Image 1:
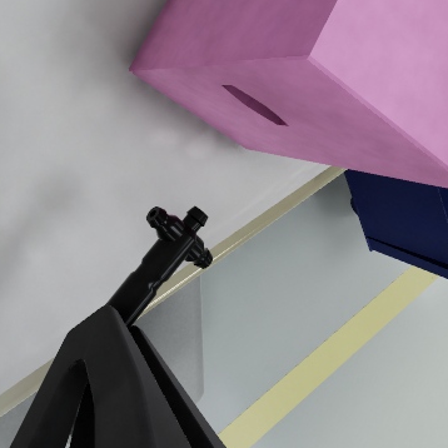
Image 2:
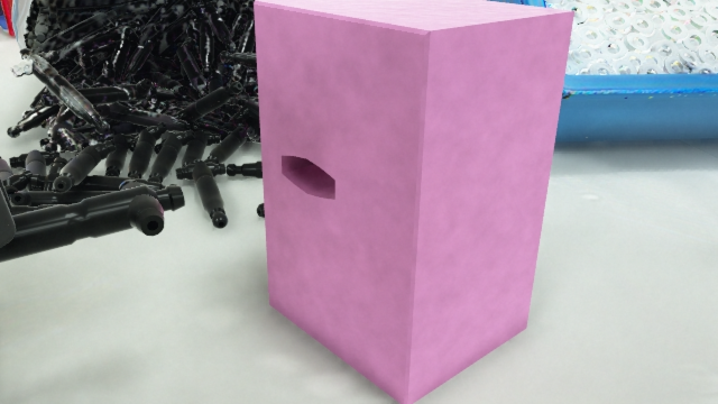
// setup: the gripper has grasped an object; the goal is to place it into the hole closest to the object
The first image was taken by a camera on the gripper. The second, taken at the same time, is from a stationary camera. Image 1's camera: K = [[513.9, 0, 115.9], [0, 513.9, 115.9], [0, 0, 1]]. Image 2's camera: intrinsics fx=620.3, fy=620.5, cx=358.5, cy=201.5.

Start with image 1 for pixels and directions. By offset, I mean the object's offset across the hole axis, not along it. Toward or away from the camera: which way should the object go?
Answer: Away from the camera

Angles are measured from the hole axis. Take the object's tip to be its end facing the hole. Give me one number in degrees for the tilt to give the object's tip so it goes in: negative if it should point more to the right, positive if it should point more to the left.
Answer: +11°

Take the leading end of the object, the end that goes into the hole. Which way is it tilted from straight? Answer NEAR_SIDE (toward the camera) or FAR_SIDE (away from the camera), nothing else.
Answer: FAR_SIDE
